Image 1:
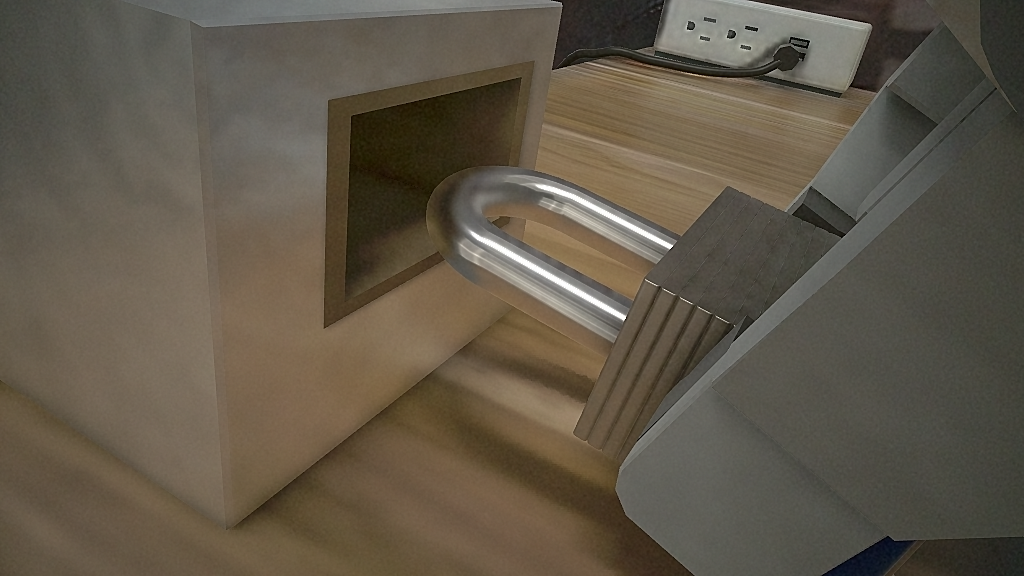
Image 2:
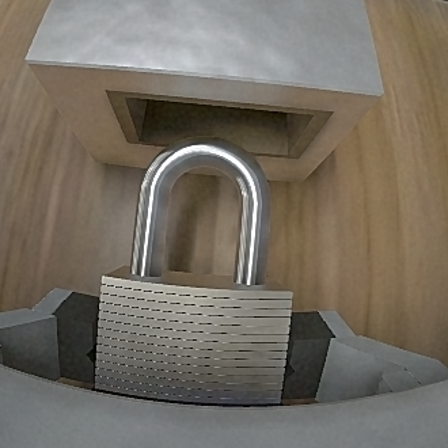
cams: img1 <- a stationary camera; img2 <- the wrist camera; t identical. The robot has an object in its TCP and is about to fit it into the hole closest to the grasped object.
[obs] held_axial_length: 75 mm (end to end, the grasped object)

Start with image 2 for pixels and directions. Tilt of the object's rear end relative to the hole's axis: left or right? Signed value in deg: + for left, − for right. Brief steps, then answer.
Leading end at (209, 136)
50 mm back along its center line: (193, 331)
If it were straight, that would be at (189, 338)
The difference has a component of 2.6 px right
At about 4.3 px/mm, that's 2.6 / 4.3 = 0.6 mm
Its rear end leans asin(0.6 / 50) = 1° that way, so its leading end points left
=> -1

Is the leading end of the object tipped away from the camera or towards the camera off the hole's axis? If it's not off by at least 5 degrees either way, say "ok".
Towards

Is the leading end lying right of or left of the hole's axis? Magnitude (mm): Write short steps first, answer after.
Leading end at (209, 136), hole at (216, 130)
Gap along the axis ≈ 1.8 mm
Pushed straight in, it lands at (210, 130)
Its miss has a component of 6.2 px left
Scale that way ≈ 3.86 px/mm
Offset = 6.2 / 3.86 = 1.6 mm
=> 1.6 mm left

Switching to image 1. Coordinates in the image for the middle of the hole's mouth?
(442, 177)

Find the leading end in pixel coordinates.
(446, 185)

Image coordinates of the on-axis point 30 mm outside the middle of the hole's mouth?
(619, 238)

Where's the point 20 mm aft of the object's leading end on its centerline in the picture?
(557, 243)

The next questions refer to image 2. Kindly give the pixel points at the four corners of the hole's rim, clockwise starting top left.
(124, 96), (314, 115), (287, 155), (139, 141)

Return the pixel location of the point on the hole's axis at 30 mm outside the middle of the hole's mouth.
(205, 247)

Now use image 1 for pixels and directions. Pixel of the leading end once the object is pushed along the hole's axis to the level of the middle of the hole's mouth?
(436, 182)
